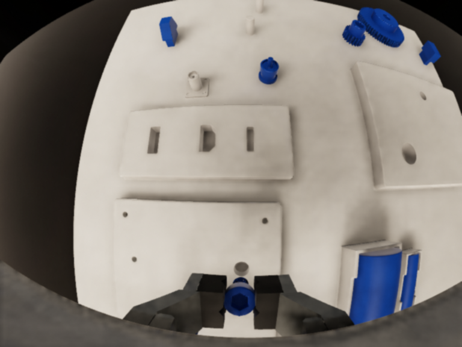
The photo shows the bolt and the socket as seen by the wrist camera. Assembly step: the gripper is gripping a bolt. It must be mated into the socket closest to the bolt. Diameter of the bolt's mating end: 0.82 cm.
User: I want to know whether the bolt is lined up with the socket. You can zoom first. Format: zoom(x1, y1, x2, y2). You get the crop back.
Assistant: zoom(200, 220, 300, 320)
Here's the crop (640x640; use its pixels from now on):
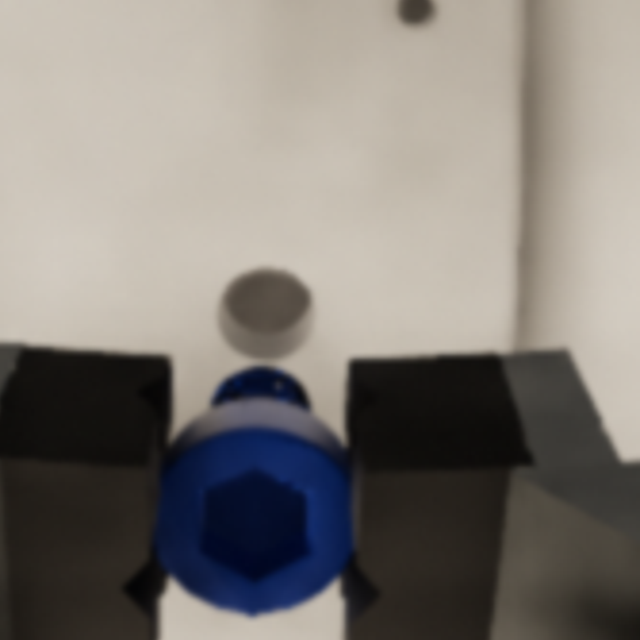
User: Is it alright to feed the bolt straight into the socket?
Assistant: Not yet. Tilt the bolt's rear end 4° farther from the camera, pivoting on its leading end. Move the bolt 4 mm closer to the camera. Then guide it straight in.
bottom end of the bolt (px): (260, 412)
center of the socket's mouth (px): (266, 314)
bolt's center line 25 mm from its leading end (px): (255, 509)
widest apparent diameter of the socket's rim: 96 px
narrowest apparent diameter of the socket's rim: 90 px
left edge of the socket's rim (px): (218, 313)
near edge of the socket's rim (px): (267, 268)
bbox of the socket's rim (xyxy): [218, 268, 314, 358]
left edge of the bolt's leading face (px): (208, 411)
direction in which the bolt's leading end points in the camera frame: [0.06, 0.27, 0.96]
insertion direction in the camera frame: [0.05, 0.20, 0.98]
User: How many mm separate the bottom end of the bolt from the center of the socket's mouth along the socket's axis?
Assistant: Unclear from nearly end-on: about 13 to 27 mm. A look from the side would settle it.
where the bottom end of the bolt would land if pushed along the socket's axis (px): (262, 354)
